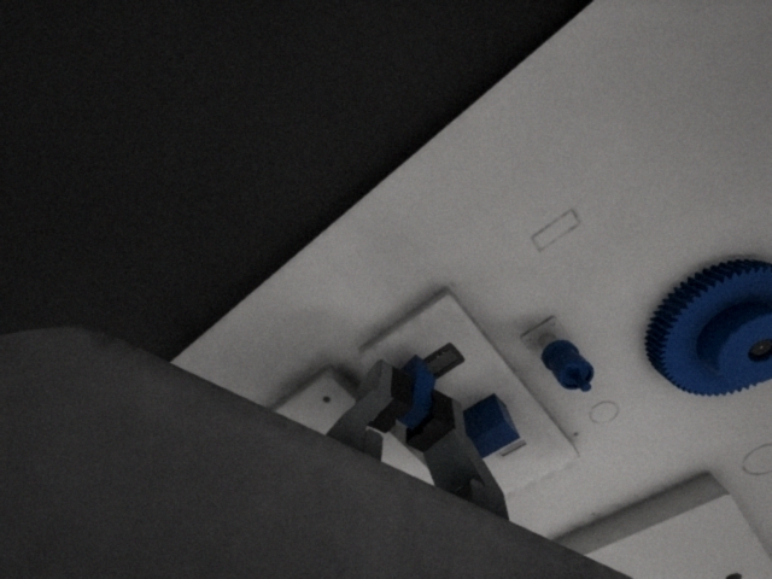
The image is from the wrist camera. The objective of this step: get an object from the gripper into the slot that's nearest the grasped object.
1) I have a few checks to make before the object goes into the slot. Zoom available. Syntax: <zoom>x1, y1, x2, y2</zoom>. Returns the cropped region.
<zoom>300, 260, 470, 430</zoom>
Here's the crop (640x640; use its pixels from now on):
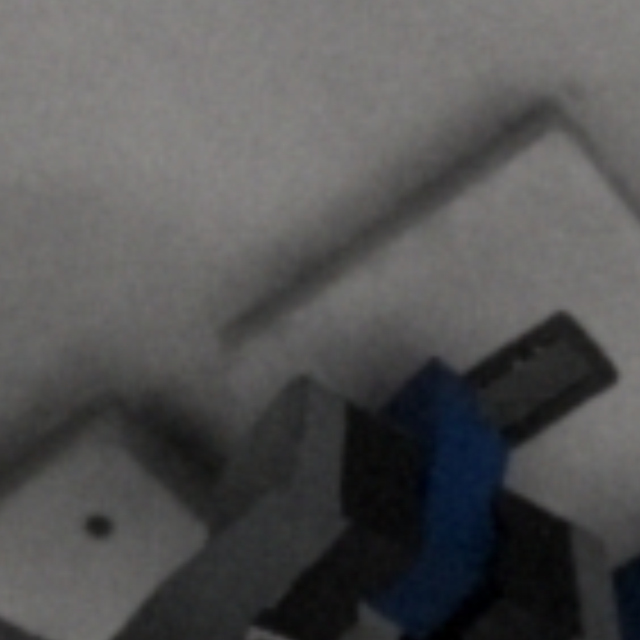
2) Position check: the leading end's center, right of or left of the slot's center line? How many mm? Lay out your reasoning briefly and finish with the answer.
Leading end at (401, 422), slot at (509, 398)
Gap along the axis ≈ 3.1 mm
Pushed straight in, it lands at (399, 406)
Its miss has a component of 109.8 px left
Scale that way ≈ 8.44 px/mm
Offset = 109.8 / 8.44 = 13.0 mm
Answer: Left, 13.0 mm
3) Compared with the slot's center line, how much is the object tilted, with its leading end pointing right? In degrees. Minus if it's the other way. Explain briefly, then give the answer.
Leading end at (401, 422)
20 mm back along its center line: (414, 542)
If it were straight, that would be at (411, 542)
The difference has a component of 3.3 px right
At about 9.78 px/mm, that's 3.3 / 9.78 = 0.3 mm
Its rear end leans asin(0.3 / 20) = 1° that way, so its leading end points left
Answer: -1
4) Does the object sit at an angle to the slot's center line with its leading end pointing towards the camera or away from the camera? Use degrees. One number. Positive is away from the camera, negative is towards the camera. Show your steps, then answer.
If it were straight, the object would be seen about 36° from end-on
It's seen about 36° from end-on
Its rear end leans 36 - 36 = 0°
Answer: 0
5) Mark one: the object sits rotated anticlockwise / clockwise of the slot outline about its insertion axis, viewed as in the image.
anticlockwise
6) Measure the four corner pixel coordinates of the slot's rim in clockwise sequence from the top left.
(425, 420), (558, 332), (595, 375), (462, 461)
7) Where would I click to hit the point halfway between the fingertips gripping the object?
(412, 480)
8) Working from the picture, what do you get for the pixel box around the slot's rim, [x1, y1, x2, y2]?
[425, 332, 595, 461]
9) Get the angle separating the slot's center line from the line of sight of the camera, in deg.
36°
